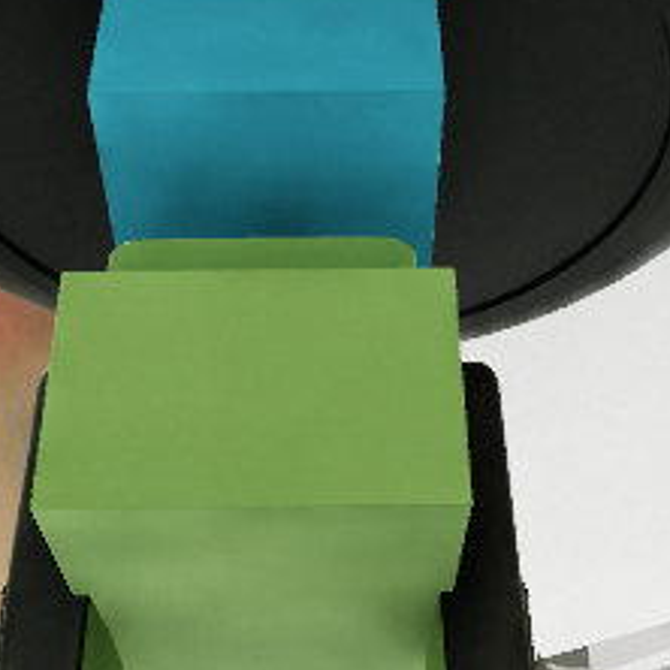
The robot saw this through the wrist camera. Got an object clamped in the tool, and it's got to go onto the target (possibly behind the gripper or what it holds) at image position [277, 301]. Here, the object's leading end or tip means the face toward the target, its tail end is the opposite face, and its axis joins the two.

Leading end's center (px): (273, 382)
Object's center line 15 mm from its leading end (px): (270, 532)
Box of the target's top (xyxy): [83, 89, 447, 455]
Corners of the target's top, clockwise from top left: (83, 92), (447, 89), (419, 452), (154, 455)
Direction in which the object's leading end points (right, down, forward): [-0.01, -0.77, 0.64]
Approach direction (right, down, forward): [-0.01, -0.68, 0.73]
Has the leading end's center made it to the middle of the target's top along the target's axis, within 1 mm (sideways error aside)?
No
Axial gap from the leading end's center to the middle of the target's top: 8.5 mm
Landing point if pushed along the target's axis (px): (276, 310)
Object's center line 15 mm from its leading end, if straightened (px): (269, 524)
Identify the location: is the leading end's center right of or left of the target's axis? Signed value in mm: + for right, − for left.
-0.2
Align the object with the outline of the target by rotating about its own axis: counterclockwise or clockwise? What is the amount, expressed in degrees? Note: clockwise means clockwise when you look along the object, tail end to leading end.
0°
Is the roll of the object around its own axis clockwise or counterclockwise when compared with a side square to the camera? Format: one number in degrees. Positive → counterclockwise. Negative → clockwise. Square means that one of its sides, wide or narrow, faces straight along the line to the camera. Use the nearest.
+3
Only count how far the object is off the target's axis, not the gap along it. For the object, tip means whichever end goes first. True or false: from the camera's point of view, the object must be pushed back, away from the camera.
False
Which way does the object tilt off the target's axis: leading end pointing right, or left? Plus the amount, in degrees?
1° left
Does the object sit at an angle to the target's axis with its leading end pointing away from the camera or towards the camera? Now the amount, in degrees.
7° towards
